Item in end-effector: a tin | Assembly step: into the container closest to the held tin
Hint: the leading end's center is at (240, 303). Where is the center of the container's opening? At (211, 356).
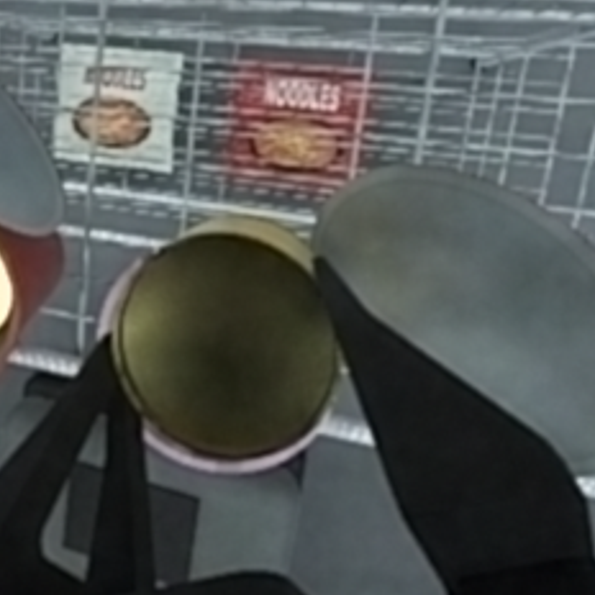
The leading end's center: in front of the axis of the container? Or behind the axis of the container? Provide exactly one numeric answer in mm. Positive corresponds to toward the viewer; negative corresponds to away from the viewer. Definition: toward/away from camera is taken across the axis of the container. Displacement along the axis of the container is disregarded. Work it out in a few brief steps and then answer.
Leading end at (240, 303), container at (211, 356)
Gap along the axis ≈ 15.7 mm
Pushed straight in, it lands at (245, 288)
Its miss has a component of 76.0 px toward the viewer
Scale that way ≈ 2.46 px/mm
Offset = 76.0 / 2.46 = 30.9 mm
=> 30.9

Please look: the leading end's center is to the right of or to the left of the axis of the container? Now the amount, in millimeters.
3.2 mm right

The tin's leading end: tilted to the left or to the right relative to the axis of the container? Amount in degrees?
2 degrees right

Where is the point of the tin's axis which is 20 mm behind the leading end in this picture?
(231, 322)

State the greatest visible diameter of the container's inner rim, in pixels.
230

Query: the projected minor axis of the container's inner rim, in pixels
203

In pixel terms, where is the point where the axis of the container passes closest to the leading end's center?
(204, 377)
